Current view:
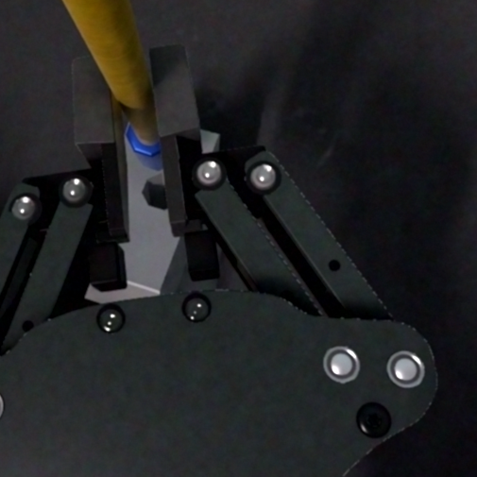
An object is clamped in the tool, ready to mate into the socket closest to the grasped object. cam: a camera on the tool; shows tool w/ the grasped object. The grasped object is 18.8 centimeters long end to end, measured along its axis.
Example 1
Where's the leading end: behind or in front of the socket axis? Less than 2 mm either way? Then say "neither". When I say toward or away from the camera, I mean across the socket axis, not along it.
behind
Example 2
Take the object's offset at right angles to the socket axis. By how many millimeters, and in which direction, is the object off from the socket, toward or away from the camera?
8.1 mm away from the camera
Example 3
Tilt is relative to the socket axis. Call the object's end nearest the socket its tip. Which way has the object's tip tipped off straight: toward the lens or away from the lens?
Away from the lens, by 25°.
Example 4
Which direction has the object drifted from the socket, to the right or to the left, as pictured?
It has drifted to the left.
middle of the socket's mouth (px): (163, 191)
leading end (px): (157, 151)
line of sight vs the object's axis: 8°
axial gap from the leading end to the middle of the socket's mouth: 15.8 mm
